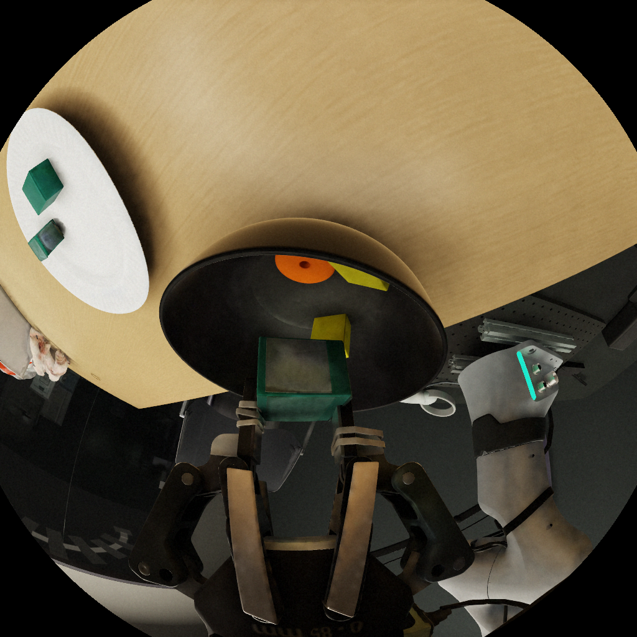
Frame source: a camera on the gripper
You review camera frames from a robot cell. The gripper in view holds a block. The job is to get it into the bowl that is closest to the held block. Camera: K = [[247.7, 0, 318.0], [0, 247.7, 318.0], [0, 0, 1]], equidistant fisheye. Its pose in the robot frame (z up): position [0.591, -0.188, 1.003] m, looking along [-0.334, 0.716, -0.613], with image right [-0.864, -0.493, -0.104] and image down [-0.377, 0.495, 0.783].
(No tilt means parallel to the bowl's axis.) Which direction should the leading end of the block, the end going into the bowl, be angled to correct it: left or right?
right

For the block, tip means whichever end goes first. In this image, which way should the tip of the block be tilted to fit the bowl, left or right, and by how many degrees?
Right, 10 degrees

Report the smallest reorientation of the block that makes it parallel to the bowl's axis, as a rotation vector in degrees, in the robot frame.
[-5, 9, 0]

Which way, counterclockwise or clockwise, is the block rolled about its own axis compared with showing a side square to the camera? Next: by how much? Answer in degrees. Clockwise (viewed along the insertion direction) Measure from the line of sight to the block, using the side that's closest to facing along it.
clockwise, 9°

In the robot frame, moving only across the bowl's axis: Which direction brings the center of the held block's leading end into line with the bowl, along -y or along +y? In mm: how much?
+y, 22.0 mm

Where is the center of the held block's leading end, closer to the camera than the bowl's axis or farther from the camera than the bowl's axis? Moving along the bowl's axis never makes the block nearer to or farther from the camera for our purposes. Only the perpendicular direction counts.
closer

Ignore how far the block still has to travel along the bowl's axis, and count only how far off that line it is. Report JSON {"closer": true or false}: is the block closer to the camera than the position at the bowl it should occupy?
{"closer": true}

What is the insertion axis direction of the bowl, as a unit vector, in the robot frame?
[0.00, 0.00, -1.00]

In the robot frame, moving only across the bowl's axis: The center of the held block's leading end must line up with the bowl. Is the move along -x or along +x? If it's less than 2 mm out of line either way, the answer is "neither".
-x

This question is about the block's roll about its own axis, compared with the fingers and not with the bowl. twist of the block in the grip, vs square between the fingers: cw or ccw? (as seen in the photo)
cw

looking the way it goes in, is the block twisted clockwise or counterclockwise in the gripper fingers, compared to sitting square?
clockwise

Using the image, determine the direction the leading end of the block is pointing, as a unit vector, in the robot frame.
[0.16, 0.09, -0.98]
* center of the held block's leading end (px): [296, 358]
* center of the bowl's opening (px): [296, 369]
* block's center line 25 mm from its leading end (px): [298, 406]
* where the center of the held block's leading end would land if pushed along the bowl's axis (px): [298, 349]
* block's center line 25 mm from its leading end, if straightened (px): [288, 406]
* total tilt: 10°
